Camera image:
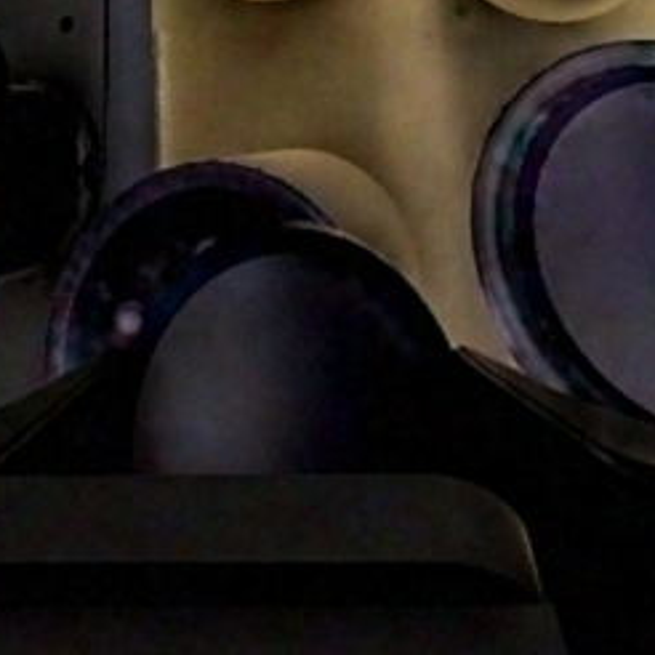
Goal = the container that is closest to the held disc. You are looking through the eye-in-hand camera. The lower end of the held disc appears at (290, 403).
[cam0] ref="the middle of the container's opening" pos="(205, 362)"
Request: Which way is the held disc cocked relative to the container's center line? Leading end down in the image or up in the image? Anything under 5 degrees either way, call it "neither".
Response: neither

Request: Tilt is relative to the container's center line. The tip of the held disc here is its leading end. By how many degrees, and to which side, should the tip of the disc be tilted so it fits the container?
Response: 14.2° to the right

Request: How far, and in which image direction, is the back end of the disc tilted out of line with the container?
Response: 14.2° to the right

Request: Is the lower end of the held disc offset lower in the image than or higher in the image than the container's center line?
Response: lower

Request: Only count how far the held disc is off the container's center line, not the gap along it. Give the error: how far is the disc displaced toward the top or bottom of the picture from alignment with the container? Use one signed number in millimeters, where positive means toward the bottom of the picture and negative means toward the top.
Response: +2.9 mm
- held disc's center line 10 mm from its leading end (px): (292, 421)
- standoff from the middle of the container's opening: 0.90 cm
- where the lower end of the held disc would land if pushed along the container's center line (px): (300, 387)
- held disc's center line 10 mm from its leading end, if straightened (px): (277, 422)
